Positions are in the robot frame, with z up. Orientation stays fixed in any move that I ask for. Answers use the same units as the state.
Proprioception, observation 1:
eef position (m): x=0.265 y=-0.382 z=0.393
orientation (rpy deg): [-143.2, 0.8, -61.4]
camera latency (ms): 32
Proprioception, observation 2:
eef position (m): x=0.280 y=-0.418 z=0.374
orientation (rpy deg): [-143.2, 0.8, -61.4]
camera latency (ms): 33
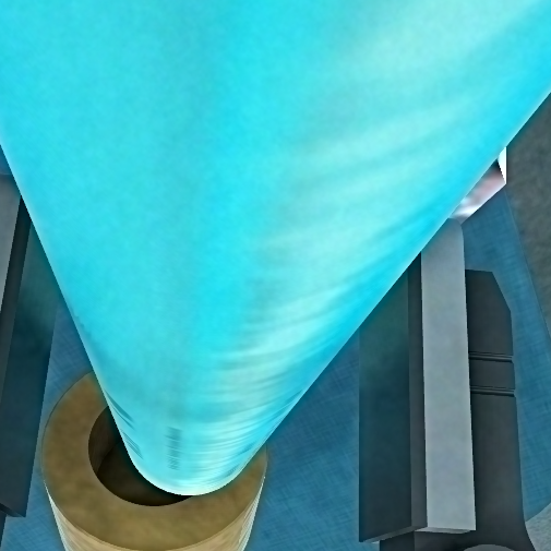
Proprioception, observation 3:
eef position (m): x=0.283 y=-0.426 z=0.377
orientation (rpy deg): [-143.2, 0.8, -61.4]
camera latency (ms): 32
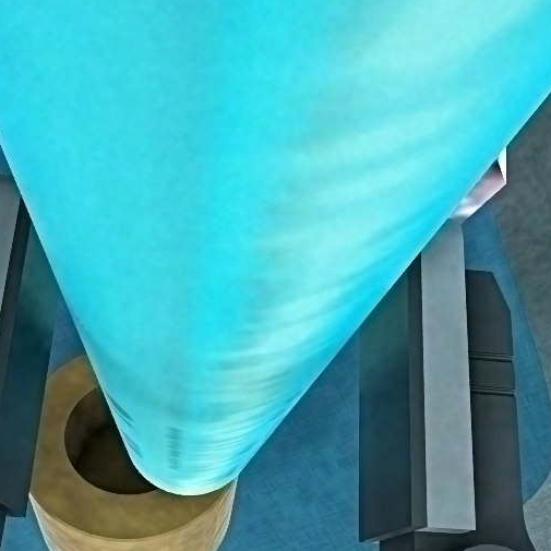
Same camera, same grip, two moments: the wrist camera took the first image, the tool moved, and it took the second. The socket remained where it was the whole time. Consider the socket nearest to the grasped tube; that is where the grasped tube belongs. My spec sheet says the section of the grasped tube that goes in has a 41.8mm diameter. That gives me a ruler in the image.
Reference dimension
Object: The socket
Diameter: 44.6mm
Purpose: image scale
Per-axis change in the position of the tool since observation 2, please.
x=0.003 y=-0.008 z=0.003
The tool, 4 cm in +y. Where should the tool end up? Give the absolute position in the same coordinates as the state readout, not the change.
x=0.283 y=-0.386 z=0.377
